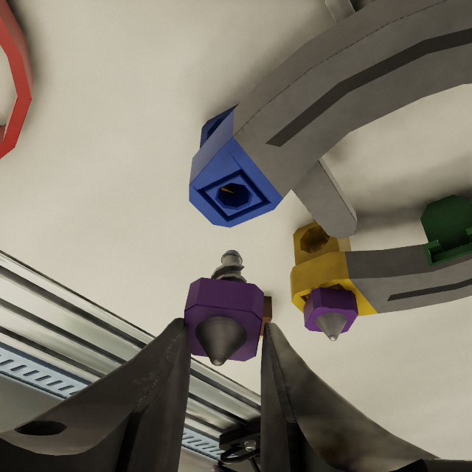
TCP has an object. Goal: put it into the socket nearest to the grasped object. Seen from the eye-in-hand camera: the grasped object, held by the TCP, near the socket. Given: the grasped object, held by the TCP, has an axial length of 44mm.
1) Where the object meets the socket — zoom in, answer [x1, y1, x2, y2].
[140, 130, 390, 380]
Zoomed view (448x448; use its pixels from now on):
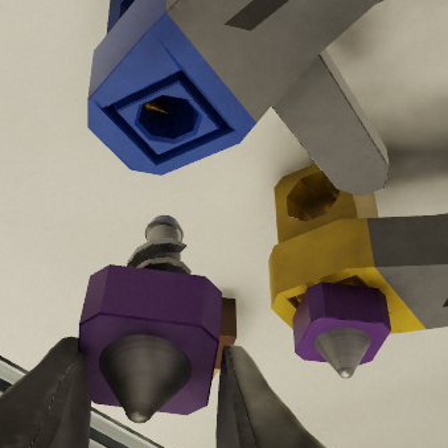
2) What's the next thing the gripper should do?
Tilt the object's rear end 4.0 degrees right and 10.8 degrees away from the camera, pivoting on its leading end. Shift the object 0.0031 m away from the camera. Then push it straight in.
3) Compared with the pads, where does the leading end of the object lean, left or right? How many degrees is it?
right, 3.9 degrees
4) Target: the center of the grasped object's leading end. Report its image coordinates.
(165, 225)
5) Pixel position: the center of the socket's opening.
(168, 120)
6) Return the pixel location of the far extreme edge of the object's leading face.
(164, 237)
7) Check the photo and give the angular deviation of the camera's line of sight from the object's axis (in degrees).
40.1 degrees
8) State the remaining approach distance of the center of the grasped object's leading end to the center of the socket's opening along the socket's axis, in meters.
0.0308 m
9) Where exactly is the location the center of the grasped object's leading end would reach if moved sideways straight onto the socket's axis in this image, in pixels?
(164, 235)
